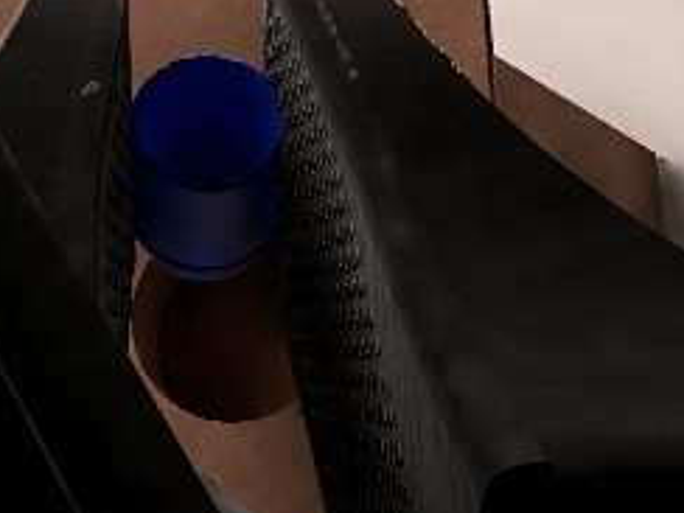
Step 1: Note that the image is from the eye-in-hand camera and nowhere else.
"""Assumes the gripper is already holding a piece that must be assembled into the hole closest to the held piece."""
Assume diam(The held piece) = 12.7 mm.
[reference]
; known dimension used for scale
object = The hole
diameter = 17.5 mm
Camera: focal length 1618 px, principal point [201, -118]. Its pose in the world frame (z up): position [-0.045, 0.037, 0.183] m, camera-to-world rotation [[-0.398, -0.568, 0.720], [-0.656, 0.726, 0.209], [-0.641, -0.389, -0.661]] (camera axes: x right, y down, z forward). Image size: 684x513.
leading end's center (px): [204, 224]
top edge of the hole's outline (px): [233, 209]
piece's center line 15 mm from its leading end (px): [207, 129]
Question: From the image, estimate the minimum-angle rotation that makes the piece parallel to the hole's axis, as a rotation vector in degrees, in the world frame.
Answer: [-14, -1, -5]
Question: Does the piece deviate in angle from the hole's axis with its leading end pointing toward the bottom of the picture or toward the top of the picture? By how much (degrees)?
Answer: down, 9.3 deg
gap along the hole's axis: 7 mm
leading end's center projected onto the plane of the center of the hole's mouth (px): [219, 248]
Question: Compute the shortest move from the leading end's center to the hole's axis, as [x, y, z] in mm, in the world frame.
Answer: [-5.2, 2.0, -0.6]
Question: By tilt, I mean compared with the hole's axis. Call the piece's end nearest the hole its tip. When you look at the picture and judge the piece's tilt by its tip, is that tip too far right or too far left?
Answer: The tip is too far left.
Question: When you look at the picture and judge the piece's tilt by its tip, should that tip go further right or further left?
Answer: The tip should go further right.
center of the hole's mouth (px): [234, 312]
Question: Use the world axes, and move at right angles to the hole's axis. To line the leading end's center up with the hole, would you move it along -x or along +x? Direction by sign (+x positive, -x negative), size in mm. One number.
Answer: -5
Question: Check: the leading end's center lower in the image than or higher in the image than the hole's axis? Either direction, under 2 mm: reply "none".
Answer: higher
